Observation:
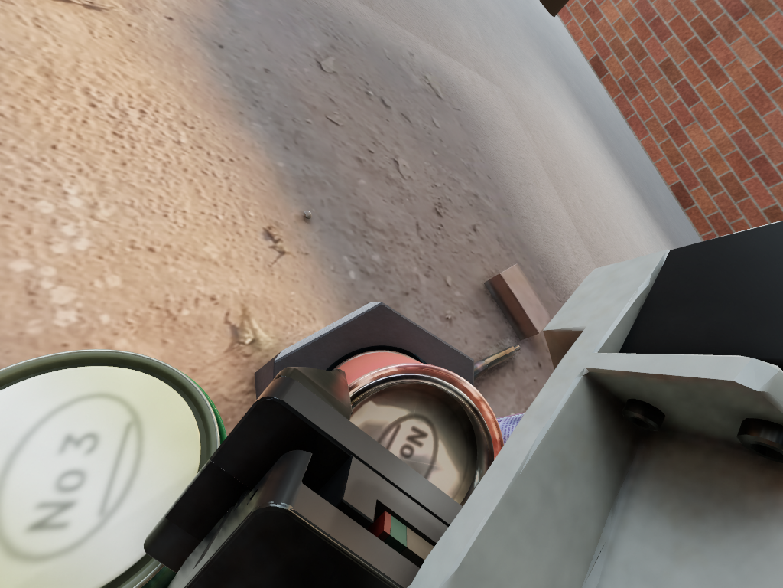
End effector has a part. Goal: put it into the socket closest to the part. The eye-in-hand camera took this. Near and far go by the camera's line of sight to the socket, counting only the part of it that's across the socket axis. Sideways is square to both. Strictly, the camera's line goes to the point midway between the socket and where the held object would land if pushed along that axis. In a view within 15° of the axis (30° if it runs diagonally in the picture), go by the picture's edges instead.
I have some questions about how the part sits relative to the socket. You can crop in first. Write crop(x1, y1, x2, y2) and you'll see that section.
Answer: crop(270, 328, 530, 588)
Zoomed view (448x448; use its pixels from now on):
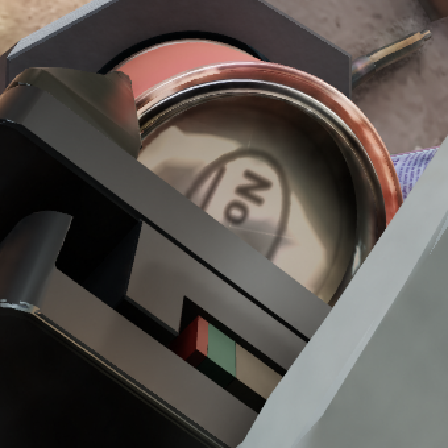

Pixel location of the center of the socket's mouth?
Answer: (187, 158)

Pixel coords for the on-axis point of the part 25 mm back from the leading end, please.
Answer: (202, 187)

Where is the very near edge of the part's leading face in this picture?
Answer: (135, 51)

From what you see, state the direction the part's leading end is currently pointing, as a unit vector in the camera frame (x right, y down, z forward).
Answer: [-0.19, 0.08, 0.98]

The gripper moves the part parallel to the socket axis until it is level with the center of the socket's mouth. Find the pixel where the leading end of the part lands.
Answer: (186, 157)

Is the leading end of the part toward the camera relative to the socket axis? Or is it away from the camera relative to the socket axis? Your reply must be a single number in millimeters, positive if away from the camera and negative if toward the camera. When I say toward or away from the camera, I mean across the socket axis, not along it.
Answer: 0

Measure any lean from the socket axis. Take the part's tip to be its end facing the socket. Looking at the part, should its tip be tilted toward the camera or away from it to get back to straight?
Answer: toward
